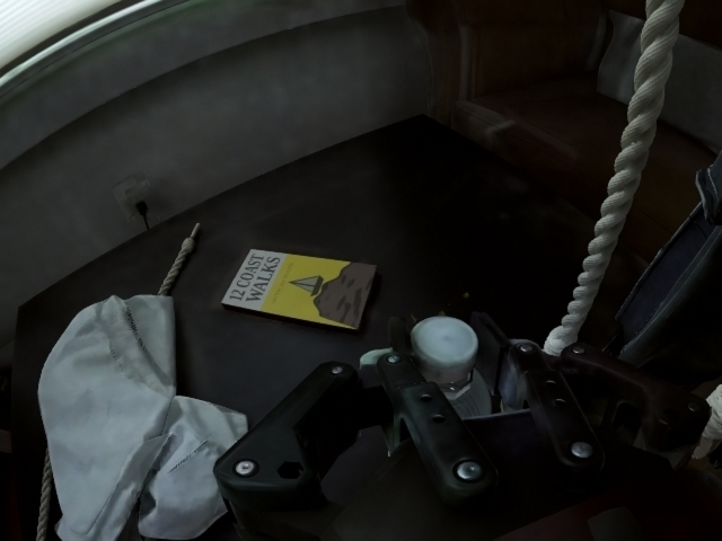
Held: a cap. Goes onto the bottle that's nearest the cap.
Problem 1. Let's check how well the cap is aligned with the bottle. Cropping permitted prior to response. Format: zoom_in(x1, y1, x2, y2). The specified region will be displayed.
zoom_in(390, 290, 510, 410)
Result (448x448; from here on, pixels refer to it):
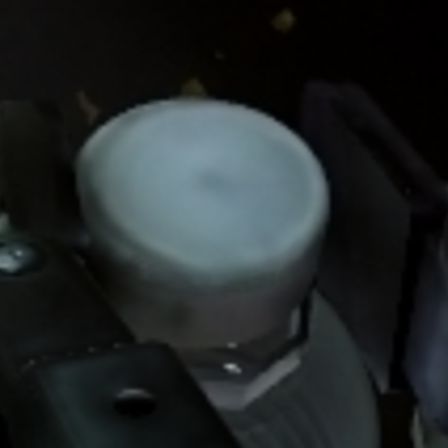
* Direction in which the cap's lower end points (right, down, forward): [0.05, 0.80, 0.60]
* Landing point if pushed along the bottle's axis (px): (188, 264)
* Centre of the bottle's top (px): (217, 293)
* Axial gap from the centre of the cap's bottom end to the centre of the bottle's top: 3.6 mm
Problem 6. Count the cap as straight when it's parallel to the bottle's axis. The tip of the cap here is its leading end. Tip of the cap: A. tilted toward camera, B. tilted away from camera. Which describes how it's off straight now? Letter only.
A
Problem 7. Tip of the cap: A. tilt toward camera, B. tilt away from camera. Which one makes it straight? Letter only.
B
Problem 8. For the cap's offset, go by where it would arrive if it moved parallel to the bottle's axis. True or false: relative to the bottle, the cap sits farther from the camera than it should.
True
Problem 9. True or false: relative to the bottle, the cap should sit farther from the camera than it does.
False
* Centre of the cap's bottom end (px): (191, 250)
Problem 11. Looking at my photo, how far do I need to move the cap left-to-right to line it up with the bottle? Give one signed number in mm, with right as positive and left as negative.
+4.0 mm
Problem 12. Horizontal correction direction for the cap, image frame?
right
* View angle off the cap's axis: 40.5 deg
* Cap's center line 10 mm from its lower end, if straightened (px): (198, 209)
